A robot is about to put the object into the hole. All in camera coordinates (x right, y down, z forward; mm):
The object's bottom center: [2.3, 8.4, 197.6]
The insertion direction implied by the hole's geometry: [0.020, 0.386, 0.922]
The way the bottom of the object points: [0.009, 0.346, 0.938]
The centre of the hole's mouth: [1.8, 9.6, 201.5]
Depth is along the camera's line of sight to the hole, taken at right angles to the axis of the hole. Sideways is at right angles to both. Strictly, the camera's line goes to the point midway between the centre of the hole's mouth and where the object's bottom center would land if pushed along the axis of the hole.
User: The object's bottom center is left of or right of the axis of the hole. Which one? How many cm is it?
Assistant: Right, 0.05 cm
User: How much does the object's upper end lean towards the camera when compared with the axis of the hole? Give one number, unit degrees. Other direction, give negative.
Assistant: 2
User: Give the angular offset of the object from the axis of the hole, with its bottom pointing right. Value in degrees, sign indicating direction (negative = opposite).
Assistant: -1
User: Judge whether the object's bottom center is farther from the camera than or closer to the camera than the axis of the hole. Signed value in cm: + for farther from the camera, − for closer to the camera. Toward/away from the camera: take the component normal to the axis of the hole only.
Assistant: -0.04
